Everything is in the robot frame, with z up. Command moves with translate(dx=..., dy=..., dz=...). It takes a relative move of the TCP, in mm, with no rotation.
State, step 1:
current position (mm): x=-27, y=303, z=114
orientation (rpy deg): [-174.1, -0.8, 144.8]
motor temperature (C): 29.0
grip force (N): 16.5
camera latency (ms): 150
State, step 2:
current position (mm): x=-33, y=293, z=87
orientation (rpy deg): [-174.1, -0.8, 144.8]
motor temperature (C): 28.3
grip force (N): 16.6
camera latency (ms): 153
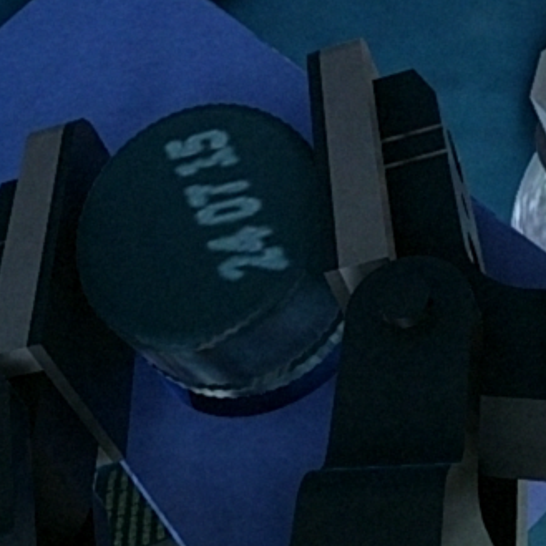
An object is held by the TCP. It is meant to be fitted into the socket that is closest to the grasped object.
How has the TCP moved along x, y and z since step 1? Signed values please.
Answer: x=-6, y=-10, z=-27
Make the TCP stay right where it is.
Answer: translate(dx=0, dy=0, dz=0)
